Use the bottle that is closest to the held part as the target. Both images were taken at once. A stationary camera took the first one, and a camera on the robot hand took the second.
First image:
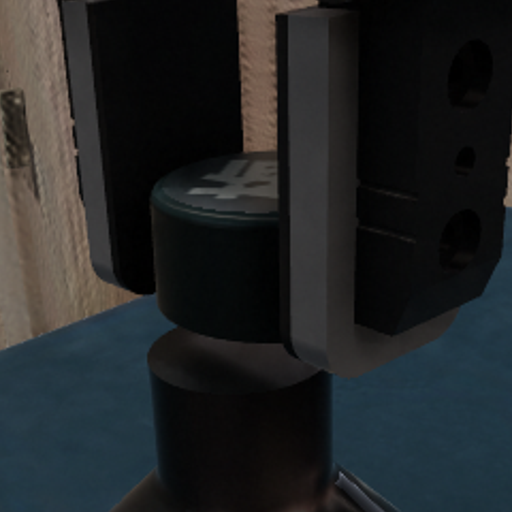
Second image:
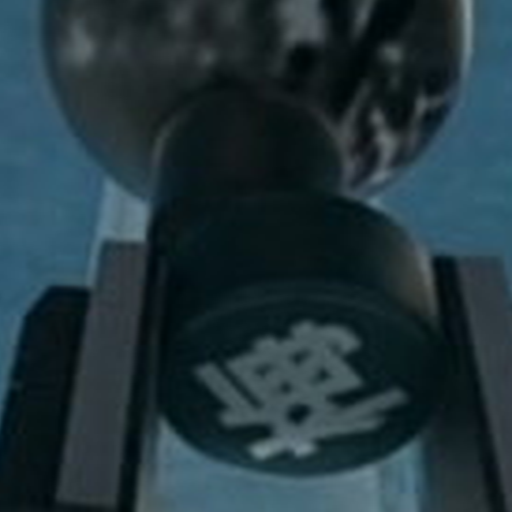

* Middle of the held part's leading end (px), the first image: (276, 295)
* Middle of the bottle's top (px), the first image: (238, 351)
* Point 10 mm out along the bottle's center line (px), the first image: (234, 280)
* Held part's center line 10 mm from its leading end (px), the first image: (274, 218)
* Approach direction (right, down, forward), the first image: [0.12, 0.90, 0.43]
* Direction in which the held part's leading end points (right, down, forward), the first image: [0.09, 0.90, 0.42]
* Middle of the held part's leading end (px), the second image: (296, 295)
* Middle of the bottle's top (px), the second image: (248, 255)
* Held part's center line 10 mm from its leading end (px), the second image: (298, 360)
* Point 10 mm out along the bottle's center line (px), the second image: (247, 316)
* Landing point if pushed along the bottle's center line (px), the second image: (294, 244)
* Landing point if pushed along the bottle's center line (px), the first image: (278, 357)

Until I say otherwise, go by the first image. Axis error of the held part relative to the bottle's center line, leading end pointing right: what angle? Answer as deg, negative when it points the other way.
-1

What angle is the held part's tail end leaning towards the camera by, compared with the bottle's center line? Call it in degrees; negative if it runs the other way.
-1

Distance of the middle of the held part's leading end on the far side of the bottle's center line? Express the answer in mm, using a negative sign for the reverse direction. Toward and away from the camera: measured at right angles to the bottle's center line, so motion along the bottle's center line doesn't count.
-2.4

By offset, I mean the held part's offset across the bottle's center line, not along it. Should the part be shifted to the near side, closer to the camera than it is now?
No
